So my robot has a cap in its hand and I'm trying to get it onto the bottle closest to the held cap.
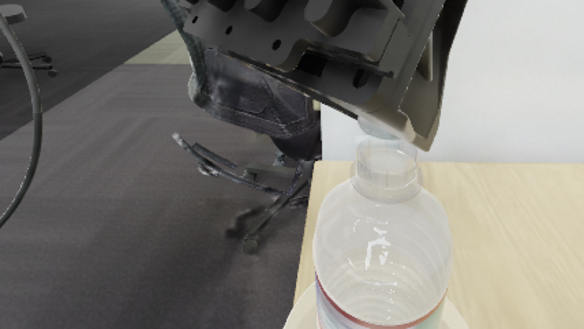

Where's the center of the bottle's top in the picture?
(387, 151)

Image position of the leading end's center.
(391, 121)

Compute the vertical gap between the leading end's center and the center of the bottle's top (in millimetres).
6.5

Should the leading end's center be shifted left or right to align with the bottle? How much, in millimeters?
0.8 mm left

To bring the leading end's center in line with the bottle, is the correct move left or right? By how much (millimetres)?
0.8 mm left

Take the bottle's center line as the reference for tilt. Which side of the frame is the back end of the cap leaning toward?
Left

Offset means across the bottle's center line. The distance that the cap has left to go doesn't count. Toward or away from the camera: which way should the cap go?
Toward the camera

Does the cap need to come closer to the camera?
Yes.

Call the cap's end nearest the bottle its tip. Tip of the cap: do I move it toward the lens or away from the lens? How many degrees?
Away from the lens, 3°
